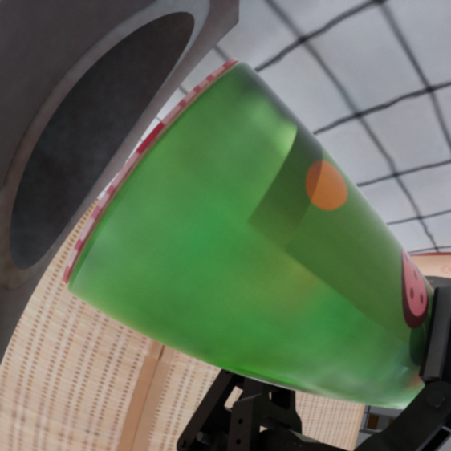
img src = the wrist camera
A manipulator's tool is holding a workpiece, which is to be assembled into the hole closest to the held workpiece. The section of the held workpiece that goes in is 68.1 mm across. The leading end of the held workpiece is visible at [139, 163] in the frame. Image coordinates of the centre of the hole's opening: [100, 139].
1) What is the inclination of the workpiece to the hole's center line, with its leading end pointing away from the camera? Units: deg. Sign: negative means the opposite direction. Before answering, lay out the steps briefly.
Leading end at [139, 163]
50 mm back along its center line: [277, 269]
If it were straight, that would be at [284, 261]
The difference has a component of 0.7 px away from the camera
At about 1.78 px/mm, that's 0.7 / 1.78 = 0.4 mm
Its back end leans asin(0.4 / 50) = 0° that way
So: 0
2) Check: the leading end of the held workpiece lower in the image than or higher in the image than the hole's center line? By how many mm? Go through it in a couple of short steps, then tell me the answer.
Leading end at [139, 163], hole at [100, 139]
Gap along the axis ≈ 11.8 mm
Pushed straight in, it lands at [103, 136]
Its miss has a component of 3.9 px up in the image
Scale that way ≈ 4.27 px/mm
Offset = 3.9 / 4.27 = 0.9 mm
So: Higher, 0.9 mm
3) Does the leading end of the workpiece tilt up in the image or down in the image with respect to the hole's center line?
Up
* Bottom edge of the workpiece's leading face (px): [70, 273]
